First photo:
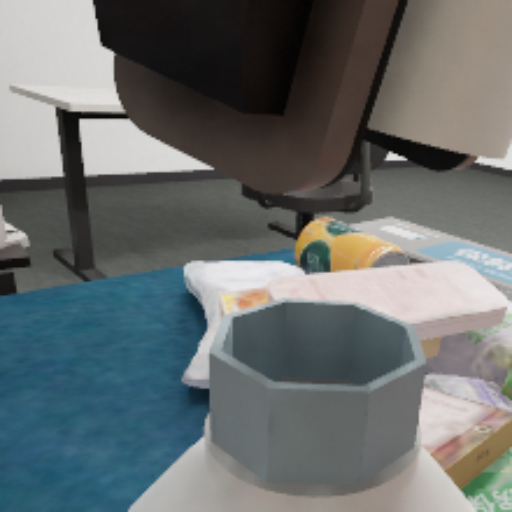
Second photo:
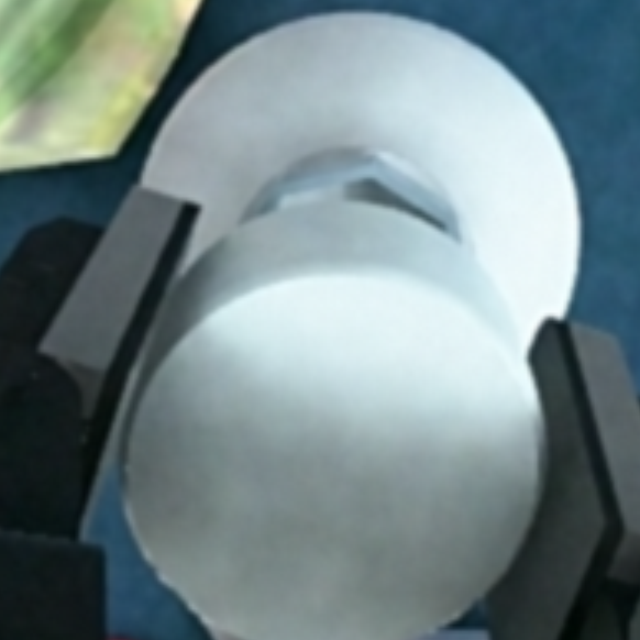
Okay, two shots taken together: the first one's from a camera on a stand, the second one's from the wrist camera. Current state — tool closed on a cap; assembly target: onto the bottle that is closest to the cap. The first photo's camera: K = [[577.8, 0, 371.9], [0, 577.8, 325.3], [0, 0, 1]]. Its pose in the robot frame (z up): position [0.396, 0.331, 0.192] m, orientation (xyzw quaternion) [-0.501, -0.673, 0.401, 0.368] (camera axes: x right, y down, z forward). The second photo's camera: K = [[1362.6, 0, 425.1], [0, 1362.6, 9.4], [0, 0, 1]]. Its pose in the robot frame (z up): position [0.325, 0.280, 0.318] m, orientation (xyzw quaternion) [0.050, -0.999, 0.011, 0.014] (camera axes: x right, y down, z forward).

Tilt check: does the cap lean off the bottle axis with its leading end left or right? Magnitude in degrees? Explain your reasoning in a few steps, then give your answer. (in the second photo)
Leading end at x=336, y=382
10 mm back along its center line: x=334, y=431
If it were straight, that would be at x=332, y=410
The difference has a component of 2.8 px right
At about 11.35 px/mm, that's 2.8 / 11.35 = 0.2 mm
Its rear end leans asin(0.2 / 10) = 1° that way, so its leading end points left
=> 1 degree left
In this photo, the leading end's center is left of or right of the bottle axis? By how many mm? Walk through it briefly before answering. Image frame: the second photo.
Leading end at x=336, y=382, bottle at x=349, y=292
Gap along the axis ≈ 30.2 mm
Pushed straight on, it lands at x=345, y=317
Its miss has a component of 4.7 px left
Scale that way ≈ 8.5 px/mm
Offset = 4.7 / 8.5 = 0.6 mm
=> 0.6 mm left
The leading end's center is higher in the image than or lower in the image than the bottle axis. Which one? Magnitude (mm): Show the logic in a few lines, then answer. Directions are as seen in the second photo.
Leading end at x=336, y=382, bottle at x=349, y=292
Gap along the axis ≈ 30.2 mm
Pushed straight on, it lands at x=345, y=317
Its miss has a component of 24.3 px down in the image
Scale that way ≈ 8.53 px/mm
Offset = 24.3 / 8.53 = 2.8 mm
=> 2.8 mm lower
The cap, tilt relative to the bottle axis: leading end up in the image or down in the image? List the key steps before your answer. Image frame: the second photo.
Leading end at x=336, y=382
10 mm back along its center line: x=334, y=431
If it were straight, that would be at x=332, y=410
The difference has a component of 21.0 px down in the image
At about 11.39 px/mm, that's 21.0 / 11.39 = 1.8 mm
Its rear end leans asin(1.8 / 10) = 10° that way, so its leading end points up in the image
=> Up
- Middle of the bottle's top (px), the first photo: x=320, y=337
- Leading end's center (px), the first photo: x=358, y=110
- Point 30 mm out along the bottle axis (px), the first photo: x=334, y=109
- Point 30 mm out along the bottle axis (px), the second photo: x=341, y=351
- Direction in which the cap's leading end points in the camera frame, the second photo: [-0.05, -0.16, 0.98]
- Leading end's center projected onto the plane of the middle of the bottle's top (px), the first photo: x=339, y=342
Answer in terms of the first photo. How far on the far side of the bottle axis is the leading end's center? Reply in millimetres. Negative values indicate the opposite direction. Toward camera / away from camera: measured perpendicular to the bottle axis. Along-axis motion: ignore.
-1.0
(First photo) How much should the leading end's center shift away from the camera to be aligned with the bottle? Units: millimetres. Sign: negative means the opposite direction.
1.0
